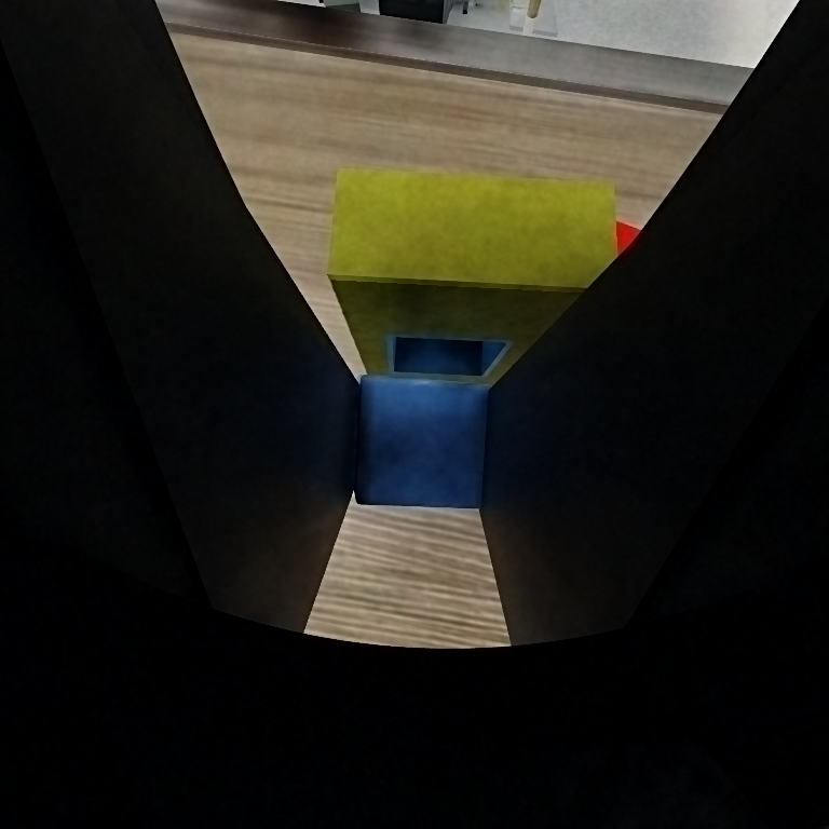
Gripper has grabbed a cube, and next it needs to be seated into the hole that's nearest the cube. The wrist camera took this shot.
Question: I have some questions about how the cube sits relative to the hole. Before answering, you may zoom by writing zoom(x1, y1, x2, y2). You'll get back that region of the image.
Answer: zoom(180, 210, 610, 640)
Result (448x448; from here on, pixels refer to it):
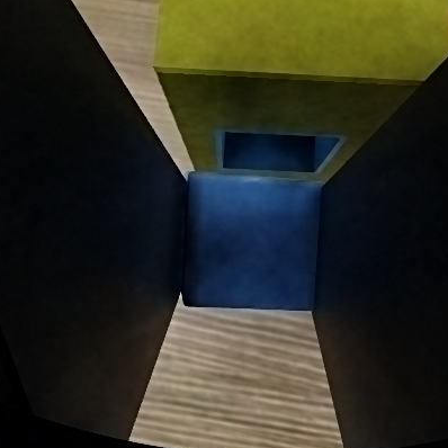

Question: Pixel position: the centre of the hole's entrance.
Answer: (273, 155)

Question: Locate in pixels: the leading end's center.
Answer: (247, 175)

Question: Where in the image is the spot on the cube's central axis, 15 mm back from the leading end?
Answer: (242, 236)

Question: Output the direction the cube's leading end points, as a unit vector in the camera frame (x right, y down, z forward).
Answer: [0.07, -0.99, -0.10]

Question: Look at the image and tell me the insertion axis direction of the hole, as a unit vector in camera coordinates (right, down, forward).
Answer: [0.05, -0.98, 0.18]

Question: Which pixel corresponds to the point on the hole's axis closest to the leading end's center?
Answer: (272, 194)

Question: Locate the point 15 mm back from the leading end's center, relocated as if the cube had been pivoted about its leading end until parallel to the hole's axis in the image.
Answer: (244, 237)

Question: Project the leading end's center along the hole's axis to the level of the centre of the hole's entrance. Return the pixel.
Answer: (249, 128)

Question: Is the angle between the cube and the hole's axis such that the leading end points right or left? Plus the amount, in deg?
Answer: 2° right

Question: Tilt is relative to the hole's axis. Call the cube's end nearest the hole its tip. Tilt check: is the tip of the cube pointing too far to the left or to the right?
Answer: right

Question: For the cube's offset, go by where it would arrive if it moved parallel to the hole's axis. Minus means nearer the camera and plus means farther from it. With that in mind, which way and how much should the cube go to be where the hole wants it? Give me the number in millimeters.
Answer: +19 mm

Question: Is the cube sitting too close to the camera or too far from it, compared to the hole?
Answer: Too close

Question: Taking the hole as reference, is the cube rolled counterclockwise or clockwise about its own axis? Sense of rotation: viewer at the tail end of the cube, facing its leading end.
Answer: Clockwise

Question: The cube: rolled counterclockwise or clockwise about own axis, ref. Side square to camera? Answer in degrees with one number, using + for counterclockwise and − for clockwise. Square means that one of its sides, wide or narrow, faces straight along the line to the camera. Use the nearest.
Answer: -10

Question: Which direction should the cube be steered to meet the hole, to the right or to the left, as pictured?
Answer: It should be steered to the right.

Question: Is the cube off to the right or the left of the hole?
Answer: It's off to the left.

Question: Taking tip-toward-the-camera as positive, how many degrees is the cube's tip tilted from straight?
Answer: 16 degrees
